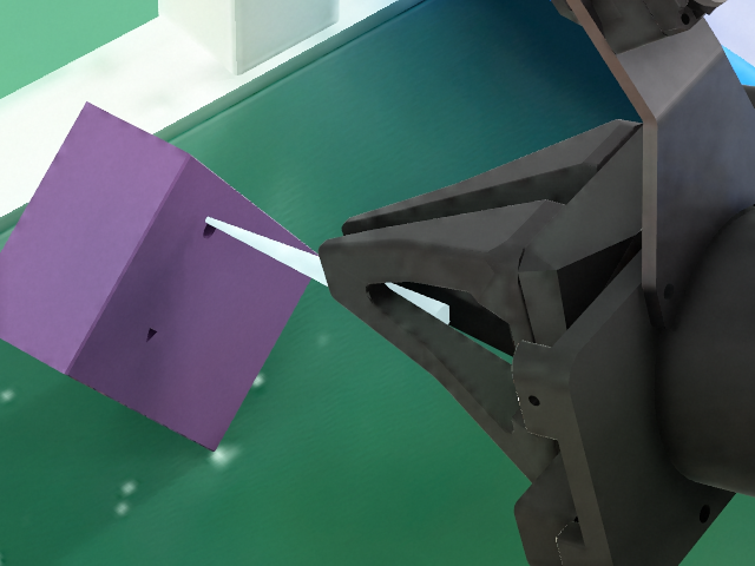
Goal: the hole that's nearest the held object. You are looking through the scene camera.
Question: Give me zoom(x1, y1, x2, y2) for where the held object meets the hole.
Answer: zoom(160, 130, 330, 300)
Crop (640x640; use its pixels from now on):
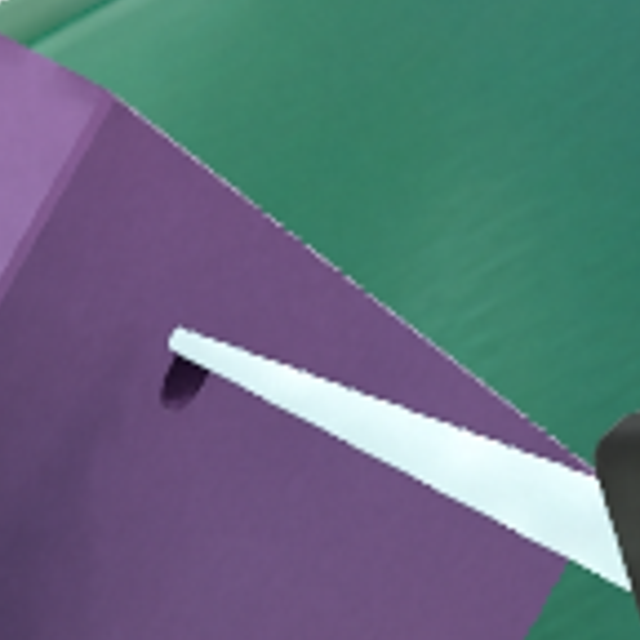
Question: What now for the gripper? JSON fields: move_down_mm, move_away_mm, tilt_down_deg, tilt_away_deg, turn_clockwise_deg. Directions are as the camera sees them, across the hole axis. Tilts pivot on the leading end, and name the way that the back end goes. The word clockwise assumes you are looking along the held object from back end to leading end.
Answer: {"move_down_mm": 1.7, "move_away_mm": 9.3, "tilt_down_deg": 3, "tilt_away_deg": 3, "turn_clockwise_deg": 0}
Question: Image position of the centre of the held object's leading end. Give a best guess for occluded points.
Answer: [176, 338]
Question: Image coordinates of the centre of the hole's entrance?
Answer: [186, 374]
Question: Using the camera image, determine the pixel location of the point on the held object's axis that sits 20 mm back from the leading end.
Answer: [437, 454]
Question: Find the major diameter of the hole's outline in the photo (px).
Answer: 83
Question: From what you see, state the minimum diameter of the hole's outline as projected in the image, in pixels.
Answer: 38
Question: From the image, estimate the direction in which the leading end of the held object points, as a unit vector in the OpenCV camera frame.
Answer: [-0.82, -0.36, 0.45]
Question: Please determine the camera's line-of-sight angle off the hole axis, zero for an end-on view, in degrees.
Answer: 63
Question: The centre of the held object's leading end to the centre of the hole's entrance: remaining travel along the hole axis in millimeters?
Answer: 3.0 mm
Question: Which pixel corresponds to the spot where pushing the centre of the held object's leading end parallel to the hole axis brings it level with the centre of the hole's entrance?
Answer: [137, 318]
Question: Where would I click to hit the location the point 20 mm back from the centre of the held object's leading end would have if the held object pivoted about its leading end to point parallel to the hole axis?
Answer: [437, 474]
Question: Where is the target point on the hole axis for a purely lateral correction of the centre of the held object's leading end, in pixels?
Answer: [224, 394]
